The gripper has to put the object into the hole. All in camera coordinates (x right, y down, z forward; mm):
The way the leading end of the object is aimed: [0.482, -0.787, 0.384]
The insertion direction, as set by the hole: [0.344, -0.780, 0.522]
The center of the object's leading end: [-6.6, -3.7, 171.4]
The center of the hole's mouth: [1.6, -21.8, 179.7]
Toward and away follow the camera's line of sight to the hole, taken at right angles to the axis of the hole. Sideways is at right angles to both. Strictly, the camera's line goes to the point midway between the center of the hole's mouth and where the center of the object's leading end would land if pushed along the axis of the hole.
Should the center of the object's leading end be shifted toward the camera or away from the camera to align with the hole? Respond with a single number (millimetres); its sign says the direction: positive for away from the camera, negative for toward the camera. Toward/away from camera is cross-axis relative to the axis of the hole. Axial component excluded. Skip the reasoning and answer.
-3.3
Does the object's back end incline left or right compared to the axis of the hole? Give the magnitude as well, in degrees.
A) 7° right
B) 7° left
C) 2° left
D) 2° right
B
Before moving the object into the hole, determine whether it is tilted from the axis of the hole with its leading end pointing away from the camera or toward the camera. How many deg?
toward, 9°
